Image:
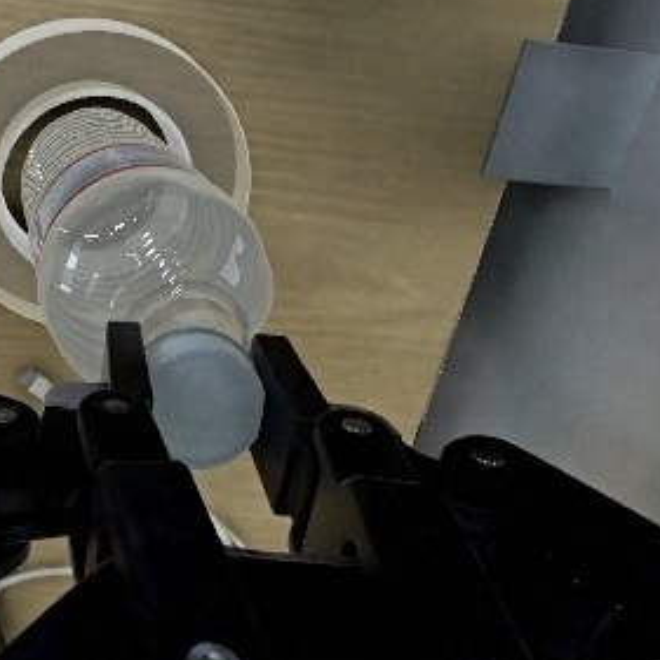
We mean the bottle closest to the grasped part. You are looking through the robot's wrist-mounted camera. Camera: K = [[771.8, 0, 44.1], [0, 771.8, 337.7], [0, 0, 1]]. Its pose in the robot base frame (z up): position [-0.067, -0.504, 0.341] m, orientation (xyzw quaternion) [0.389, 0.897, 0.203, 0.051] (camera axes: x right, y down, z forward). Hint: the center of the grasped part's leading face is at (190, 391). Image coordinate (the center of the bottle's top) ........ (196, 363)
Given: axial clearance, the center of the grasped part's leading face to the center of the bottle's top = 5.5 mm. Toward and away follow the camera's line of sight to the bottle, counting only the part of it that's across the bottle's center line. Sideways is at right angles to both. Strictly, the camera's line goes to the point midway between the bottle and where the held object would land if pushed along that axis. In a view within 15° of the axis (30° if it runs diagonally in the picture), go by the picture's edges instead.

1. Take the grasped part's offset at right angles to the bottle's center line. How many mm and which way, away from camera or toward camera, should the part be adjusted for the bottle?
2.4 mm toward the camera.

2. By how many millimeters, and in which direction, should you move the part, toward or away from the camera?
2.4 mm toward the camera

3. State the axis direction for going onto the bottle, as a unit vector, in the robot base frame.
[0.00, 0.00, -1.00]

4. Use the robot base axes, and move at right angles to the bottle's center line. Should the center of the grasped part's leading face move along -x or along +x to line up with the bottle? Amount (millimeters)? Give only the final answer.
-x, 4.4 mm

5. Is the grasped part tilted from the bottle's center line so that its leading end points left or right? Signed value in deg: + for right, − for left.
0

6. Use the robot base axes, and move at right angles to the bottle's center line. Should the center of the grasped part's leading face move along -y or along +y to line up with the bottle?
-y

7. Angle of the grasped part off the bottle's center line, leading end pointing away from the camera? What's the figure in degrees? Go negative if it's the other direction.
10

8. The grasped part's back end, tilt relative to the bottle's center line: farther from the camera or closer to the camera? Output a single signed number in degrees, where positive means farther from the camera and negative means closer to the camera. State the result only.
-10

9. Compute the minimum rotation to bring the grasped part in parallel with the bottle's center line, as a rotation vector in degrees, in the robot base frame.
[-10, 3, 0]

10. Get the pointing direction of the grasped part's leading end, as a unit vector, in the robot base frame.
[0.05, 0.17, -0.98]

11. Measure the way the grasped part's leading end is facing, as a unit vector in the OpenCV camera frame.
[0.03, -0.26, 0.97]

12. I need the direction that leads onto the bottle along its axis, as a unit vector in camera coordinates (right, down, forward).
[-0.07, -0.40, 0.91]

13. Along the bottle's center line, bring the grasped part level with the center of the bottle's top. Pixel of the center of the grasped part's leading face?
(184, 380)

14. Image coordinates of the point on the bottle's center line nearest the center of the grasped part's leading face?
(202, 374)

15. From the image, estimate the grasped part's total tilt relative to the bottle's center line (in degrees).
10 degrees
